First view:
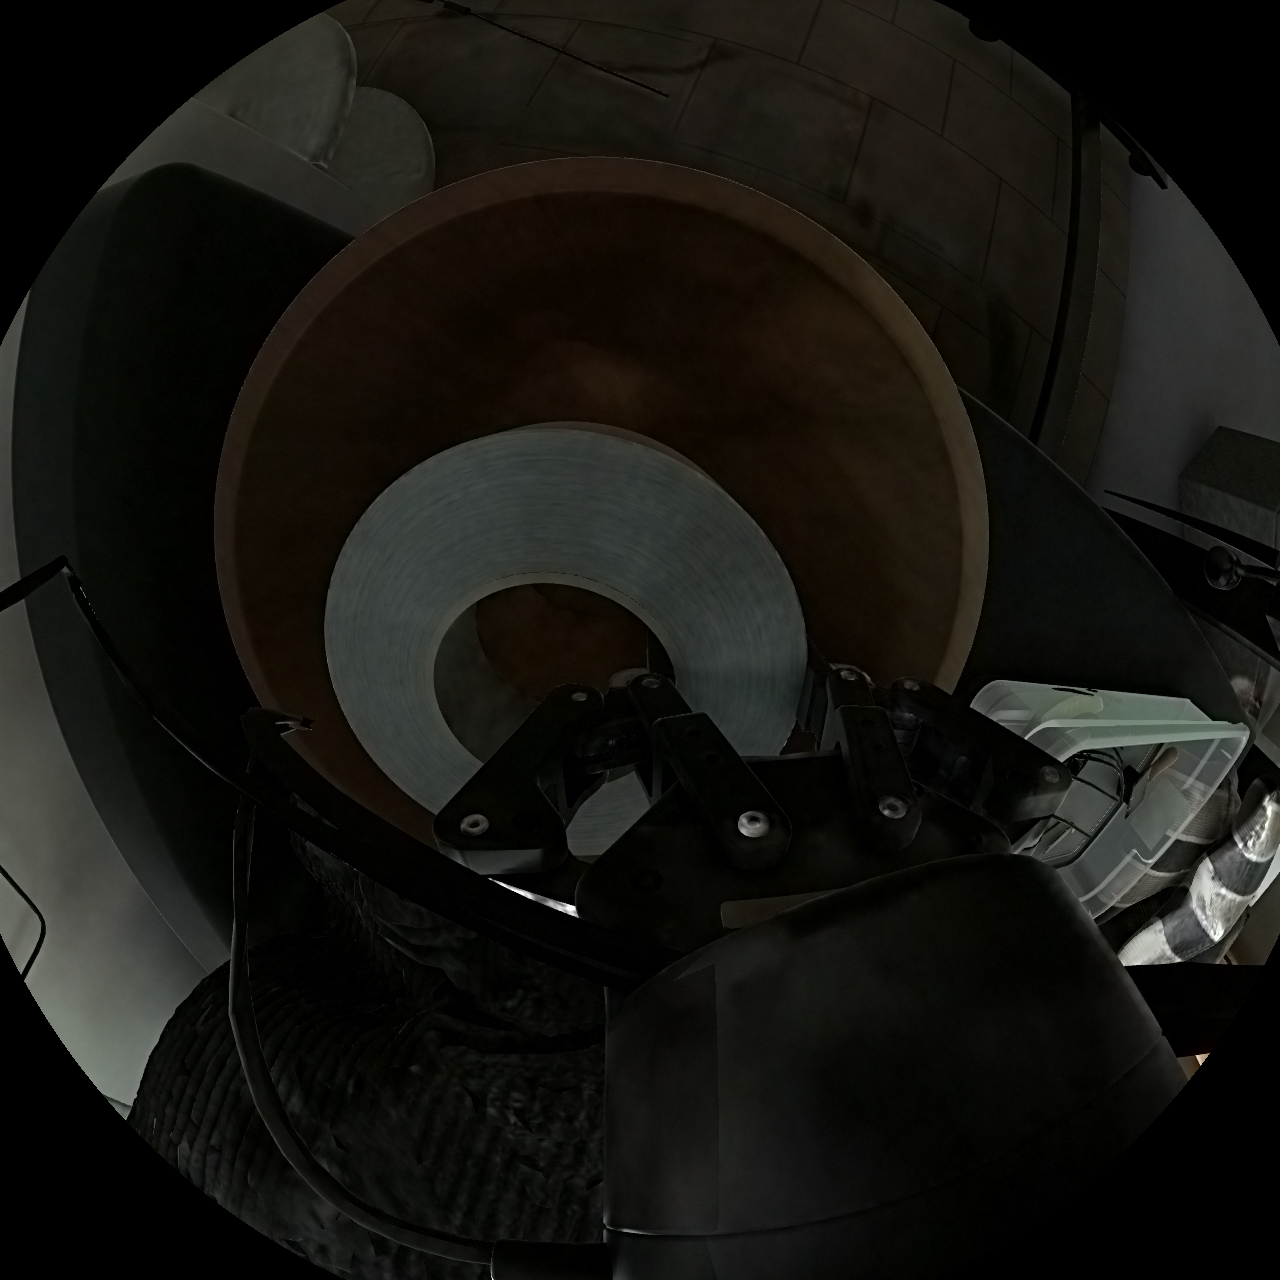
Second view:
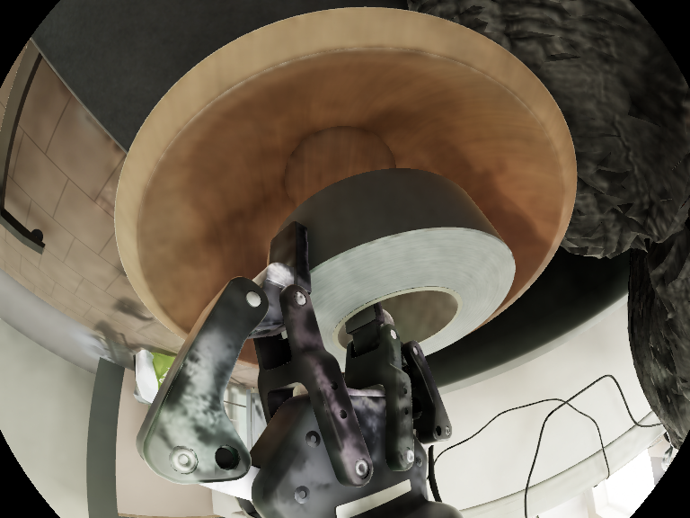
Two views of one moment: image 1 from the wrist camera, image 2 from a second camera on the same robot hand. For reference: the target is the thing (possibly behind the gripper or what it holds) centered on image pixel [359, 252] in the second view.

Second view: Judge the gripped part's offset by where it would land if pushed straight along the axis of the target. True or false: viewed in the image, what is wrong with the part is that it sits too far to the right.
True
